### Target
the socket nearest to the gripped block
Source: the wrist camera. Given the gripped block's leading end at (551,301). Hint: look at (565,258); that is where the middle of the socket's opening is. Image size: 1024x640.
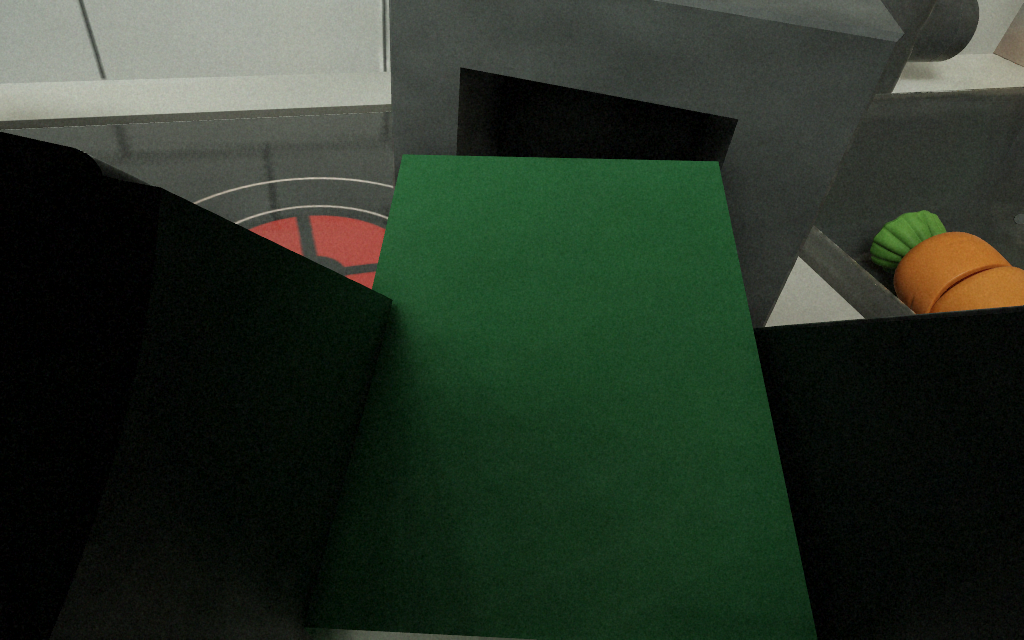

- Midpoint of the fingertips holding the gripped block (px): (531,362)
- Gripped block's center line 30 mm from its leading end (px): (545,596)
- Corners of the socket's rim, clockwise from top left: (460,67), (738,119), (642,398), (447,352)
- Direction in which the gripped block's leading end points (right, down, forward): [0.05, -0.80, 0.60]
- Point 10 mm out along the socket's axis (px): (550,310)
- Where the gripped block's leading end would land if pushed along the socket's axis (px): (564,255)
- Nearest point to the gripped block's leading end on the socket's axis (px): (552,303)

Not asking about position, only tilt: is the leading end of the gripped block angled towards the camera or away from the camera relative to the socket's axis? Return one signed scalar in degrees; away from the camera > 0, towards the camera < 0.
-11

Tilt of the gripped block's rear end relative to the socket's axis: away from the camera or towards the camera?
Away

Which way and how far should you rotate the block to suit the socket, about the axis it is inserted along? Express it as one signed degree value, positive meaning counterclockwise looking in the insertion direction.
-5°

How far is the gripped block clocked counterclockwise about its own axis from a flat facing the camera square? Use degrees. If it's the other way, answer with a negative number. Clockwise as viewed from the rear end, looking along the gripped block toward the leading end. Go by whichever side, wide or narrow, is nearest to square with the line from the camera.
-1

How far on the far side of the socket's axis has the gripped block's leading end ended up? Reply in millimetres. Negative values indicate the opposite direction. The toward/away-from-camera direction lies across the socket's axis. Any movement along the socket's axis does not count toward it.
-0.2

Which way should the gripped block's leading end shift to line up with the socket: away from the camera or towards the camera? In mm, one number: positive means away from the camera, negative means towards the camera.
0.2

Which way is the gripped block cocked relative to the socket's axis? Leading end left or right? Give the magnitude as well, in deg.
Left, 12°
